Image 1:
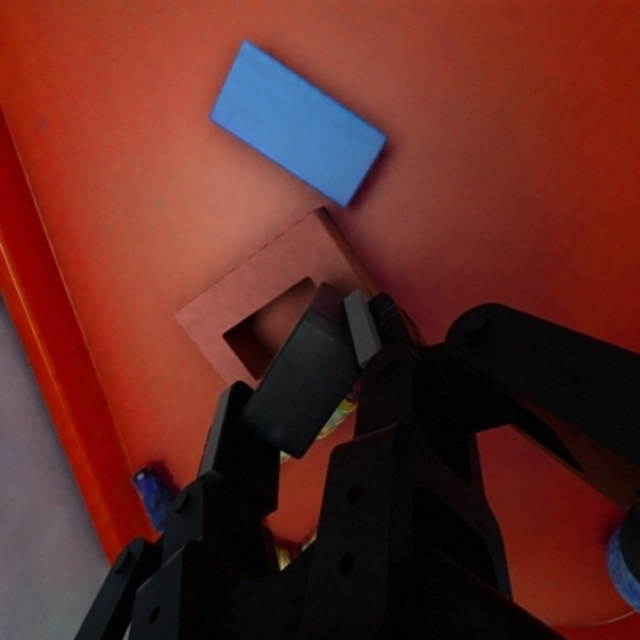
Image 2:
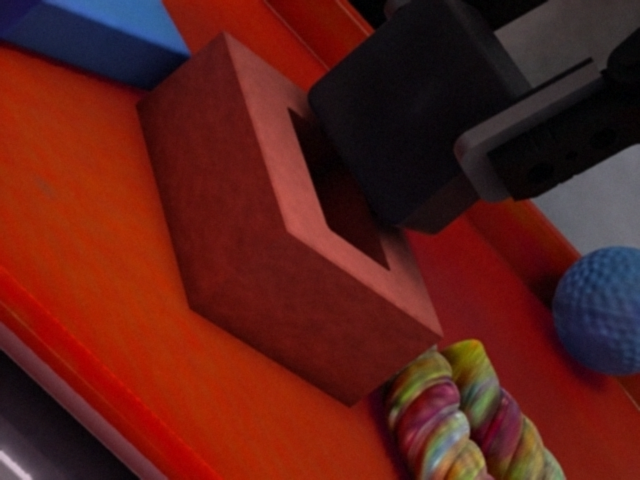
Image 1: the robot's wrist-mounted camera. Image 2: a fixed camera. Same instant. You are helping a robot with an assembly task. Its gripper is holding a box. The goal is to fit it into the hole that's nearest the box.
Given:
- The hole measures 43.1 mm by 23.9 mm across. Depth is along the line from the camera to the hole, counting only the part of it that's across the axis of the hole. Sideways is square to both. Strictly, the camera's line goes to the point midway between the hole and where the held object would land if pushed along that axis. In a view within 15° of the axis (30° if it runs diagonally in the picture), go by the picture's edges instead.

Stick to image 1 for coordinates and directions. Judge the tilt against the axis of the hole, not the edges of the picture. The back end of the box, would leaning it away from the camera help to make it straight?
Yes

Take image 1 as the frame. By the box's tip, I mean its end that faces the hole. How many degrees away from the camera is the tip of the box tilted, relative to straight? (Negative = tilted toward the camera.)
1.7°

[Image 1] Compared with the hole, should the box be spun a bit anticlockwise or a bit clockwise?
clockwise

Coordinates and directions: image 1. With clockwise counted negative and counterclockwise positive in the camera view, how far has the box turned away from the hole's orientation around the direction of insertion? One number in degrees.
+23.7°

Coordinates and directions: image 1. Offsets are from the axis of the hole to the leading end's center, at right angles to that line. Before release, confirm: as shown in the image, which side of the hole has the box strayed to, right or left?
Right

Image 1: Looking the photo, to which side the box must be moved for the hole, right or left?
Left

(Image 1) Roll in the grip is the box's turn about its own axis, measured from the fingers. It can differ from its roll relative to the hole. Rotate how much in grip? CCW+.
-19.5°
